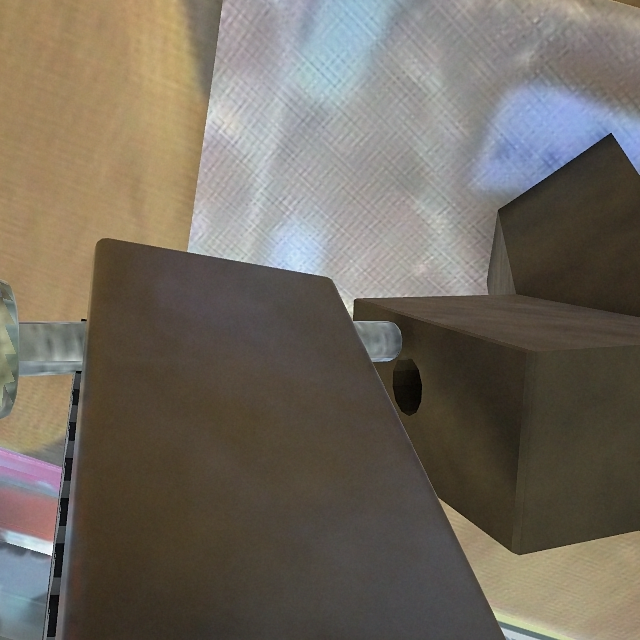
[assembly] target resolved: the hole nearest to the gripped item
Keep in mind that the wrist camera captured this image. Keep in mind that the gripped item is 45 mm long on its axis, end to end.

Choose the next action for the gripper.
Swing the gripped item's back end 9.9 degrees farther from the camera, pivoting on its leading end. Shift the gripped item 5.5 mm down in the image. Then slide it straight in.

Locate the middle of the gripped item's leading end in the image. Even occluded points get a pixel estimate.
(391, 340)

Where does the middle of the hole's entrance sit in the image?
(406, 385)

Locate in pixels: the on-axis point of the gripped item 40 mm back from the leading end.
(29, 347)

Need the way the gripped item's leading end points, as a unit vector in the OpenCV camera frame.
[0.85, 0.00, 0.53]

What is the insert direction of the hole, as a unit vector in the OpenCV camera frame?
[0.93, -0.04, 0.37]

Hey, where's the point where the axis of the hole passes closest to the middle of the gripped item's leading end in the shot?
(393, 386)

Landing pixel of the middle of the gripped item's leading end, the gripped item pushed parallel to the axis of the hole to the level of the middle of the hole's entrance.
(405, 340)
